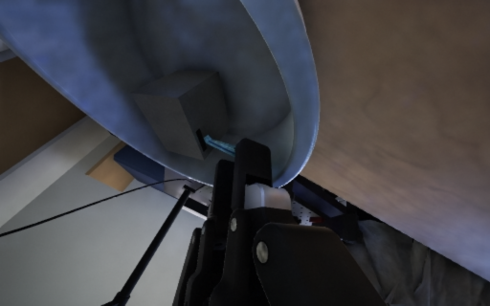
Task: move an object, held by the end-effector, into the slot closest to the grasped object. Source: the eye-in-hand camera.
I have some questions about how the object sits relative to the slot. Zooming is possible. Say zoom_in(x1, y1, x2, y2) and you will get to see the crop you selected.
zoom_in(160, 100, 260, 200)
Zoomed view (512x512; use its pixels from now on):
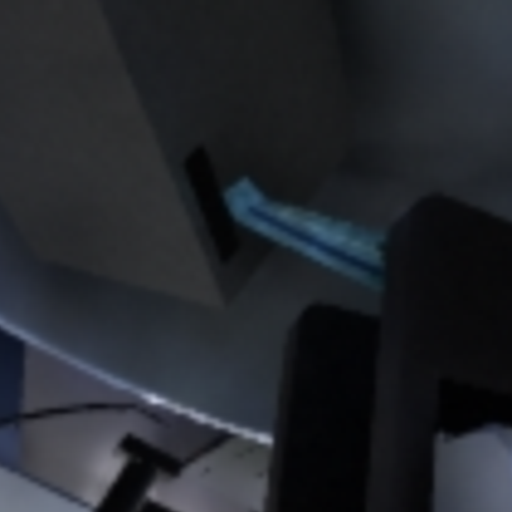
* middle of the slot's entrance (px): [213, 207]
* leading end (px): [226, 196]
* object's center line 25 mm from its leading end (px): [367, 257]
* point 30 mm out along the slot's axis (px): [390, 247]
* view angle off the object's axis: 56°
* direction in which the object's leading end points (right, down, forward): [-0.88, -0.37, 0.30]
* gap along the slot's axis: 0.0028 m
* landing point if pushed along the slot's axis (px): [210, 193]
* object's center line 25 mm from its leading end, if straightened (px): [375, 228]
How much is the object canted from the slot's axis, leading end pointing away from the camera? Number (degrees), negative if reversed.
-1
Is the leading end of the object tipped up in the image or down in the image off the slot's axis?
up
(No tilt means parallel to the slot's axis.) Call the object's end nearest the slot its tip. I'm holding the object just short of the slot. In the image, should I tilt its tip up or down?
Down
